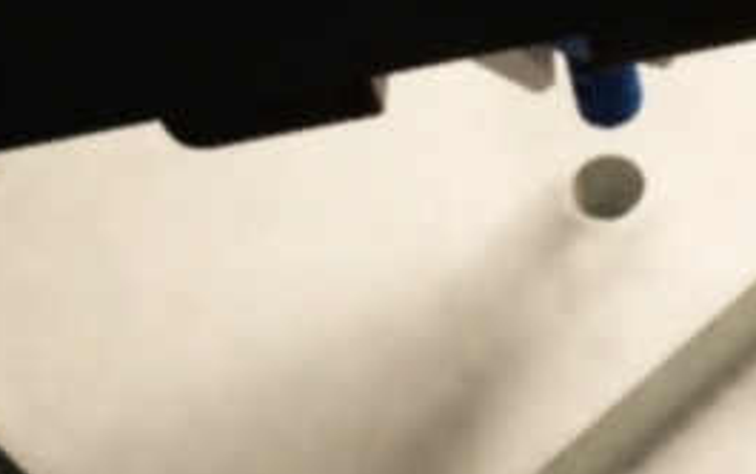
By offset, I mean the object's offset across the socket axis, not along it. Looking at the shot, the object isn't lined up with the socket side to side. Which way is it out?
Right

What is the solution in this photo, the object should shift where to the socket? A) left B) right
A

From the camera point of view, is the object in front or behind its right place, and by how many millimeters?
Behind, 5 mm

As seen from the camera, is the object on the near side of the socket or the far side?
far

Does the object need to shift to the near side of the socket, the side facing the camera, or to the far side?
near
